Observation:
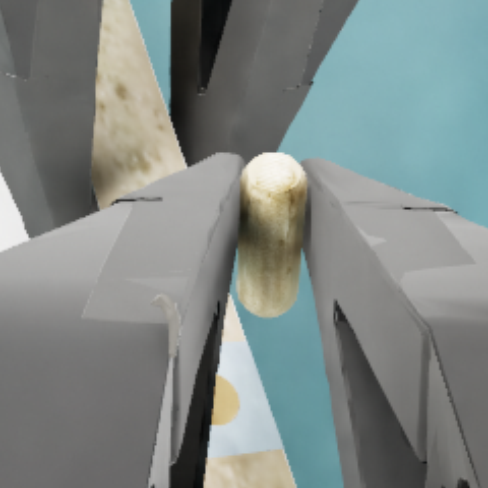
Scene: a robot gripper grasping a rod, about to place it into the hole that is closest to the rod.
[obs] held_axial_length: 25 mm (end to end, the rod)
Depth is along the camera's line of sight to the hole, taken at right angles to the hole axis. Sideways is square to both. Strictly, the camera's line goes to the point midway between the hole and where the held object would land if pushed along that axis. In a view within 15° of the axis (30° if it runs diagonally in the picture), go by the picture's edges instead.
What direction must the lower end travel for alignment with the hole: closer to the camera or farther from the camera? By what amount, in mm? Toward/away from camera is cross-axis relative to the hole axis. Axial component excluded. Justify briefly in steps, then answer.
Lower end at (267, 297), hole at (211, 398)
Gap along the axis ≈ 15.0 mm
Pushed straight in, it lands at (227, 357)
Its miss has a component of 43.1 px farther from the camera
Scale that way ≈ 5.88 px/mm
Offset = 43.1 / 5.88 = 7.3 mm
Answer: 7.3 mm closer
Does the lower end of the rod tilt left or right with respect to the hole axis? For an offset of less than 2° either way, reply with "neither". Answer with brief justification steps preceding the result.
Lower end at (267, 297)
20 mm back along its center line: (272, 198)
If it were straight, that would be at (327, 207)
The difference has a component of 50.0 px left
At about 8.31 px/mm, that's 50.0 / 8.31 = 6.0 mm
Its rear end leans asin(6.0 / 20) = 17° that way, so its lower end points right
Answer: Right
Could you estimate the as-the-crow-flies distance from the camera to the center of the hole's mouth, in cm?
19.0 cm
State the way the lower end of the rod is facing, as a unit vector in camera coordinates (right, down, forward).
[-0.01, 0.69, 0.73]
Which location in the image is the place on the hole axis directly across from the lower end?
(251, 340)
